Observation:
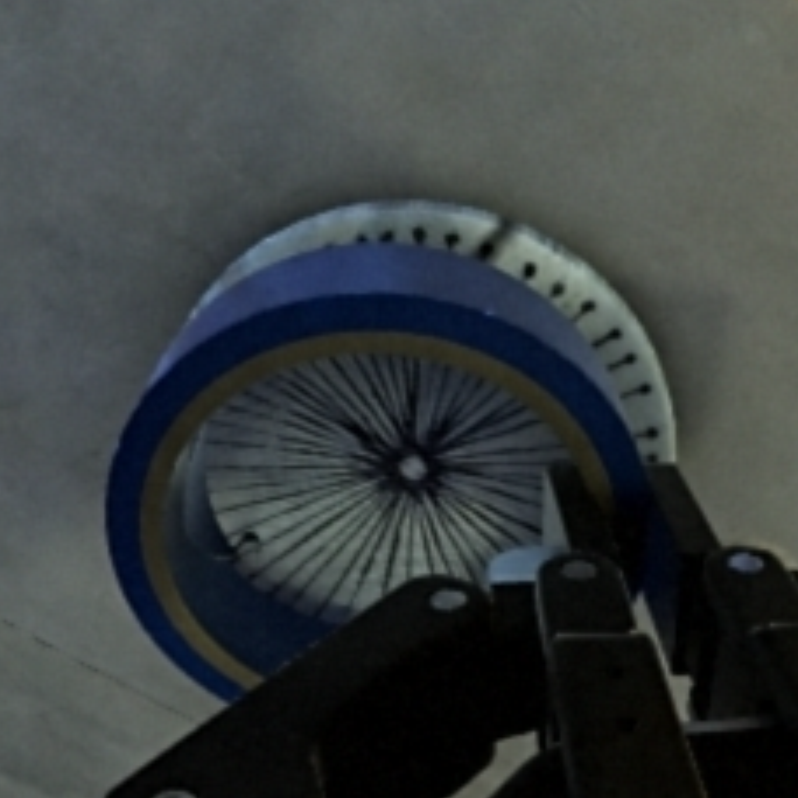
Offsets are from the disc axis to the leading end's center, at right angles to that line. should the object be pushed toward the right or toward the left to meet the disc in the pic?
toward the right

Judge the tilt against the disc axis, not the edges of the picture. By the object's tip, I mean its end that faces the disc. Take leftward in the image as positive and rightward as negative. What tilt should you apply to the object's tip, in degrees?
-6°

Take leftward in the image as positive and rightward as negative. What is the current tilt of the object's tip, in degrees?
6°

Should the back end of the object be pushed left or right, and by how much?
Left, 6°
